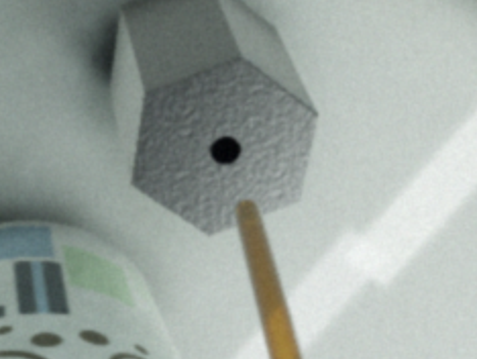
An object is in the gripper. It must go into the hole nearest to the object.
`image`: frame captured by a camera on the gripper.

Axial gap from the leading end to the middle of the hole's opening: 29.1 mm
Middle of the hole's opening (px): (225, 150)
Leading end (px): (246, 210)
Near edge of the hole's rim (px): (221, 137)
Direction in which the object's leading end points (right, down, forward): [-0.26, -0.46, 0.85]
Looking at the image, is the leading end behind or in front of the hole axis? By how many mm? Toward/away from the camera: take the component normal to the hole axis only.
In front, 2.7 mm
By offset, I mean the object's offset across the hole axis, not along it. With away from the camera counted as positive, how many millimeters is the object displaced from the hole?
-2.7 mm
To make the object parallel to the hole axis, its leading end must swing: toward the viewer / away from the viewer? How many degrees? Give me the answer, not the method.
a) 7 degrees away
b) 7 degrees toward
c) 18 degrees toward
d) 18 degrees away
b
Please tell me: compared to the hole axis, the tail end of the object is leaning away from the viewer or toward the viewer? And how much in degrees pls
Toward, 7 degrees
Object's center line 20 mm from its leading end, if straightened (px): (267, 269)
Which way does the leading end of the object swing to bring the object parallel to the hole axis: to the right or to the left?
Left
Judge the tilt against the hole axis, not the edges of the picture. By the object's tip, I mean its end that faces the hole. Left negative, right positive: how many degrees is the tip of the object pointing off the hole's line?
2°
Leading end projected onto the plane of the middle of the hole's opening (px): (221, 138)
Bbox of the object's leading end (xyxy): [232, 198, 260, 223]
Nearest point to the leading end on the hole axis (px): (251, 223)
